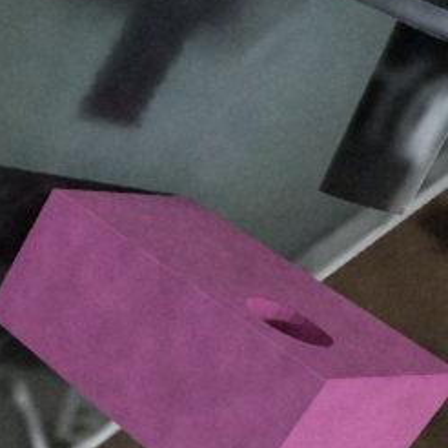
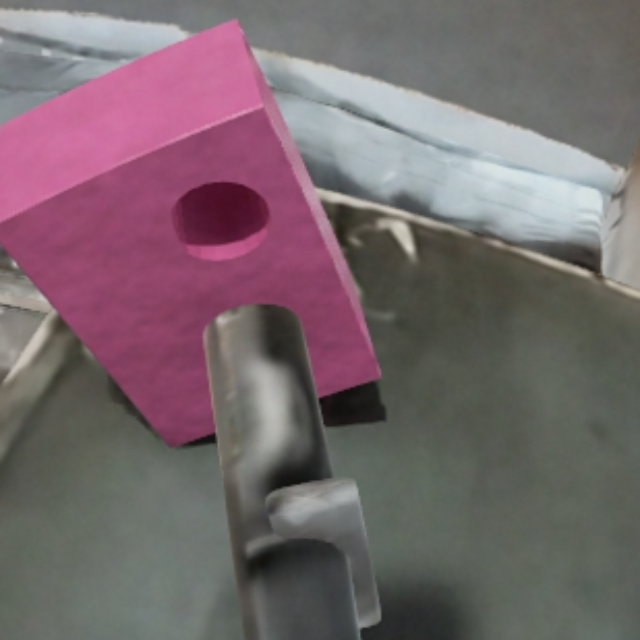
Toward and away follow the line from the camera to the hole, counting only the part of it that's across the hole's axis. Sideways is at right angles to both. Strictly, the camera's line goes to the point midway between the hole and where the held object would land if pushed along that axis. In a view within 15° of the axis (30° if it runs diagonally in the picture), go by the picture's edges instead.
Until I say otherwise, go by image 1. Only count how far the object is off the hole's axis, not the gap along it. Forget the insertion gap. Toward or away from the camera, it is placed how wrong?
Too much toward the camera

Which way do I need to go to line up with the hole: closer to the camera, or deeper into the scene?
Deeper into the scene.

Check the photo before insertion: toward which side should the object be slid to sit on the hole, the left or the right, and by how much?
The right, 2 mm

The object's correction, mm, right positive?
2 mm

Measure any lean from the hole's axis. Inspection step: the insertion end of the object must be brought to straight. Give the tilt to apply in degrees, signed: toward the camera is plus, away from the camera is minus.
-6.7°

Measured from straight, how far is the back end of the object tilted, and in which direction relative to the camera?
6.7°, away from the camera

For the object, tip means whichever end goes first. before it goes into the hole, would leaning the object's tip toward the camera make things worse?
yes

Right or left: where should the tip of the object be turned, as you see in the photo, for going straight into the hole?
left

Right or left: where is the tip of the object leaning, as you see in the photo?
right
